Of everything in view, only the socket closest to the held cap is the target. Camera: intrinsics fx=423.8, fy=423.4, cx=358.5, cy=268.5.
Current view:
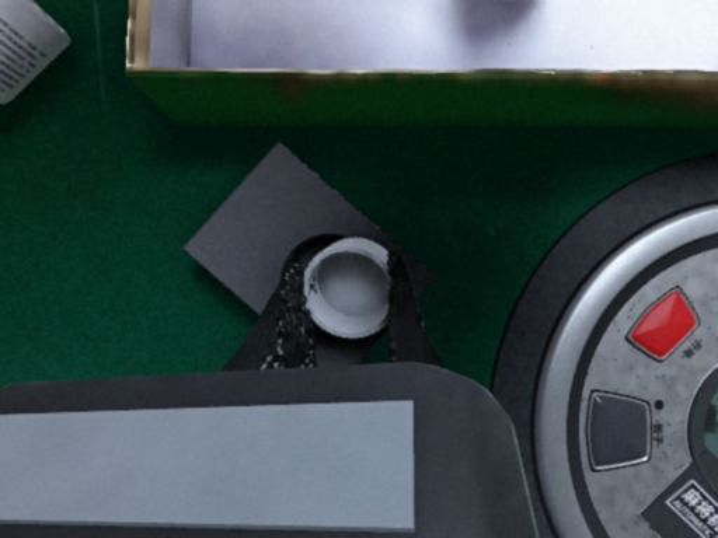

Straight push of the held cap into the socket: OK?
Not yet. Tilt the held cap's rear end 11 deg right and 17 deg up in the image, pivoting on its leading end. Shift the held cap 9.9 mm left. Then push it straight in.
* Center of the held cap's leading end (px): [357, 279]
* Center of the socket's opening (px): [329, 282]
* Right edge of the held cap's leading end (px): [400, 281]
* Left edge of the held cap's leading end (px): [315, 277]
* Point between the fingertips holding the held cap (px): [349, 268]
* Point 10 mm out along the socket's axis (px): [328, 282]
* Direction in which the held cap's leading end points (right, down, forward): [0.17, -0.26, 0.95]

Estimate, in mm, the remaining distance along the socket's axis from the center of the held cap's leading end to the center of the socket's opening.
Hard to tell from nearly end-on: roughly 0 to 17 mm. A look from the side would help.
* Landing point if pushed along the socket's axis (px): [356, 279]
